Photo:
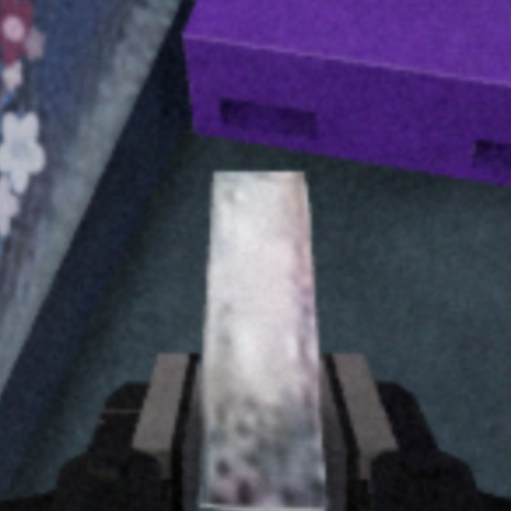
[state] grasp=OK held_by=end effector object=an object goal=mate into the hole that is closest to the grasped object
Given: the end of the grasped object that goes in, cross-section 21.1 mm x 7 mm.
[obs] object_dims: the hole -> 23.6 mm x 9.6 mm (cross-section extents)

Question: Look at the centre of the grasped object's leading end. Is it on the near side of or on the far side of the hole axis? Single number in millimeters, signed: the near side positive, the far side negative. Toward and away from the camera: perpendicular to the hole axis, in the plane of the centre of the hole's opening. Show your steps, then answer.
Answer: Leading end at (259, 183), hole at (268, 119)
Gap along the axis ≈ 19.0 mm
Pushed straight in, it lands at (278, 120)
Its miss has a component of 1.3 px to the near side
Scale that way ≈ 2.74 px/mm
Offset = 1.3 / 2.74 = 0.5 mm
So: 0.5
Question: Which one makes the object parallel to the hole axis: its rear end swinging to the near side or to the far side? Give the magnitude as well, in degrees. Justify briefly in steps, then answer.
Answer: If it were straight, the object would be seen about 54° from end-on
It's seen about 40° from end-on
Its rear end leans 54 - 40 = 14° to the near side, so its leading end points to the far side
So: 14 deg to the far side
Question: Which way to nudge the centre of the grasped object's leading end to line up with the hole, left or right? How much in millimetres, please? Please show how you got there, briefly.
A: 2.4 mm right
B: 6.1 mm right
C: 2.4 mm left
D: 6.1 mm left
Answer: Leading end at (259, 183), hole at (268, 119)
Gap along the axis ≈ 19.0 mm
Pushed straight in, it lands at (278, 120)
Its miss has a component of 10.1 px right
Scale that way ≈ 4.27 px/mm
Offset = 10.1 / 4.27 = 2.4 mm
So: C
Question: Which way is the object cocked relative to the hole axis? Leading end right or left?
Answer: left
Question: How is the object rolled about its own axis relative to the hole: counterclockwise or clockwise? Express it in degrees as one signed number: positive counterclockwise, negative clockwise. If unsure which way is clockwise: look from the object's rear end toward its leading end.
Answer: 1
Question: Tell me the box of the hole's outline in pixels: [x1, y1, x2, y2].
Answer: [219, 97, 317, 140]
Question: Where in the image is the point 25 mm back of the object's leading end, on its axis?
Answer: (259, 264)
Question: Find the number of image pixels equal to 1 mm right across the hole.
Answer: 4.3
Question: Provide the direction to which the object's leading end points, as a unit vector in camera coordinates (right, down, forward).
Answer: [0.01, -0.63, 0.78]
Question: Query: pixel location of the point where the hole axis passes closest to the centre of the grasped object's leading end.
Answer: (249, 181)
